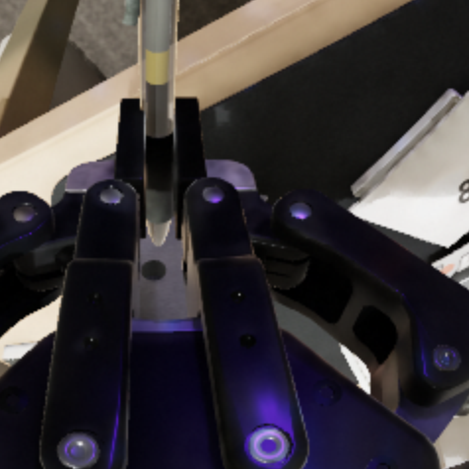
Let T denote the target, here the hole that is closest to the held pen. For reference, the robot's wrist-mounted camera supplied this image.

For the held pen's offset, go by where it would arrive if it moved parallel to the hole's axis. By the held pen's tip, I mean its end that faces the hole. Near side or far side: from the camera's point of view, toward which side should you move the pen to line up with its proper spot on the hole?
Near side
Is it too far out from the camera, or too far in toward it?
Too far out from the camera, 1.9 mm.
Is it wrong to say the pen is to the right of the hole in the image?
No
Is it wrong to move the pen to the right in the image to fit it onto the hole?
Yes
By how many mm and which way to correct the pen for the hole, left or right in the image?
2.0 mm left
